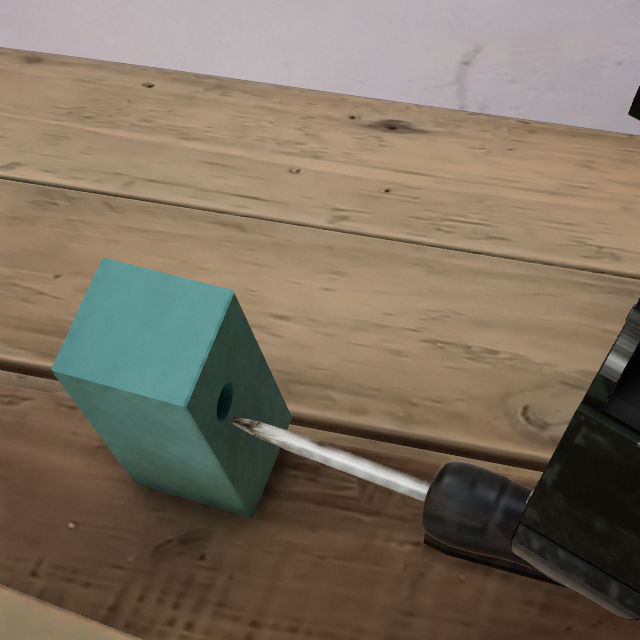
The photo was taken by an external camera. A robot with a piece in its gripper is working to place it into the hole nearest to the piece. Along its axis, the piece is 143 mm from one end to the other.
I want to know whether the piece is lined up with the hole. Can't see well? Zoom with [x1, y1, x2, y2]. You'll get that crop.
[150, 330, 350, 530]
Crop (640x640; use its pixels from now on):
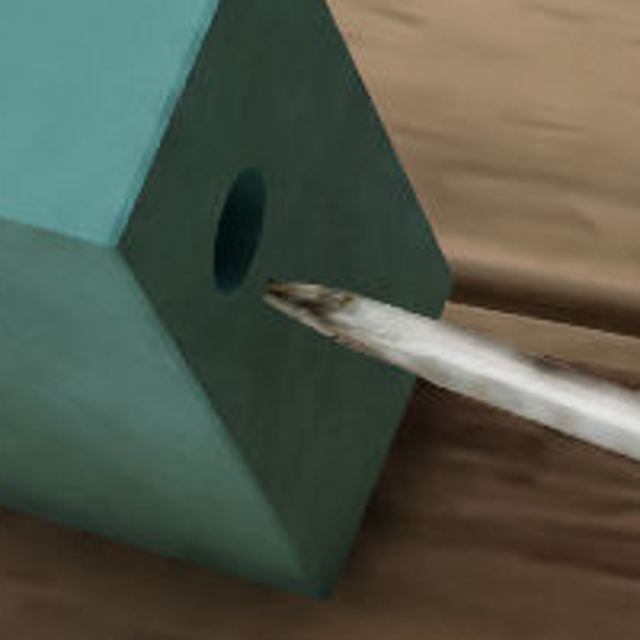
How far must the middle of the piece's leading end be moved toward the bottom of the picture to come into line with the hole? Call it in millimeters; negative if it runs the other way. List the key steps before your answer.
Leading end at (266, 289), hole at (239, 230)
Gap along the axis ≈ 2.0 mm
Pushed straight in, it lands at (241, 282)
Its miss has a component of 49.8 px toward the bottom of the picture
Scale that way ≈ 13.61 px/mm
Offset = 49.8 / 13.61 = 3.7 mm
Answer: -3.7
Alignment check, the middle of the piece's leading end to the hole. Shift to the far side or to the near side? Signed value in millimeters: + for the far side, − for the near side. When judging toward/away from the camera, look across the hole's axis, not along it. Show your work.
Leading end at (266, 289), hole at (239, 230)
Gap along the axis ≈ 2.0 mm
Pushed straight in, it lands at (241, 282)
Its miss has a component of 15.6 px to the far side
Scale that way ≈ 4.61 px/mm
Offset = 15.6 / 4.61 = 3.4 mm
Answer: -3.4
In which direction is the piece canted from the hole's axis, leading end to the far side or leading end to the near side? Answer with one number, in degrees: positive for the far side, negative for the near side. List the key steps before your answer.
If it were straight, the piece would be seen about 71° from end-on
It's seen about 67° from end-on
Its back end leans 71 - 67 = 4° to the near side, so its leading end points to the far side
Answer: 4
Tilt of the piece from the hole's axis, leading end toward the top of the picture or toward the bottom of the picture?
up
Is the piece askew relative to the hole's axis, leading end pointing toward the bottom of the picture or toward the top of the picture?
up
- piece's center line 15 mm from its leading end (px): (443, 355)
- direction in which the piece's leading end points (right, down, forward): [-0.88, -0.30, 0.37]
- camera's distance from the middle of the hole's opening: 38.0 cm
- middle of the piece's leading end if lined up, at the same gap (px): (264, 237)
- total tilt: 6°
